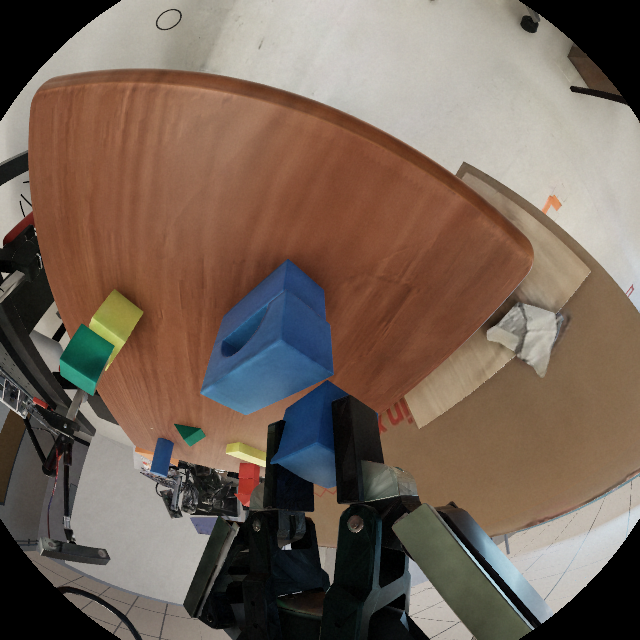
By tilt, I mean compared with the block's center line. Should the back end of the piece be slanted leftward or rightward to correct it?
It should be slanted rightward.
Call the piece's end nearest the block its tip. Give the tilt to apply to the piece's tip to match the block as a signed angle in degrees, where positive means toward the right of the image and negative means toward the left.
-10°
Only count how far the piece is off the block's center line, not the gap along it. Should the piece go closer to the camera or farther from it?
Closer
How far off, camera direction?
5.7 mm too far from the camera.
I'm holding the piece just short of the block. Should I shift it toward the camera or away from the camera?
I should shift it toward the camera.
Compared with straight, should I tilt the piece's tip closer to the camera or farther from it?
Closer to the camera.
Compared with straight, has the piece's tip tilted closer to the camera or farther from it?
Farther from the camera.
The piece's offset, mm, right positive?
31.8 mm
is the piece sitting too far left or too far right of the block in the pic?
too far right
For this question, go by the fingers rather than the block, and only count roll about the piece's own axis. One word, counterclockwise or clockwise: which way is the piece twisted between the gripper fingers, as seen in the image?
counterclockwise
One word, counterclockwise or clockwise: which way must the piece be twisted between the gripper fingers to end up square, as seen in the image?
clockwise
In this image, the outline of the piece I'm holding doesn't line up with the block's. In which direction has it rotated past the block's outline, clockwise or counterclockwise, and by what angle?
Counterclockwise, 10°.
